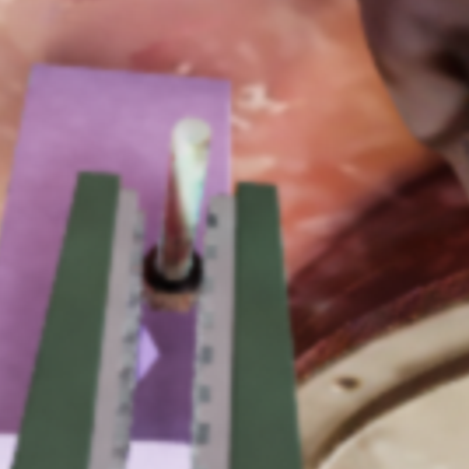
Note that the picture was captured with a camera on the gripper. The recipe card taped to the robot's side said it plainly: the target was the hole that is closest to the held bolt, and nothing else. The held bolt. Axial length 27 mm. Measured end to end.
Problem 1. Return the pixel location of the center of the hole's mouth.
(121, 351)

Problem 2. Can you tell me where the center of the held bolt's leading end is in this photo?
(170, 287)

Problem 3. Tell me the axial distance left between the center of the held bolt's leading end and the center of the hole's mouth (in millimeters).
19.4

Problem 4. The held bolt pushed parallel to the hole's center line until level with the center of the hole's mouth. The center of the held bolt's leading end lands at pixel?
(161, 367)

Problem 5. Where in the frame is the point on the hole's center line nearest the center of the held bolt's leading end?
(126, 270)

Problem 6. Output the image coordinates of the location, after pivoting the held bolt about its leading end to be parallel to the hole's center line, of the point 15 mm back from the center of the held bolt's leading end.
(179, 211)

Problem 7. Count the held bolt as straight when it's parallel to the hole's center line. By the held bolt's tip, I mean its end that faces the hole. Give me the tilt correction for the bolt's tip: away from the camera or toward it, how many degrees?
Away from the camera, 4°

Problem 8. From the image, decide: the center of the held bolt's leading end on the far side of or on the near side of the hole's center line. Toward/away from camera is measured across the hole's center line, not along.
Near side

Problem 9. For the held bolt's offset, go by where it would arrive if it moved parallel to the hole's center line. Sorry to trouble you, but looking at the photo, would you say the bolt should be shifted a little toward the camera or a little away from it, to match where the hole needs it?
away
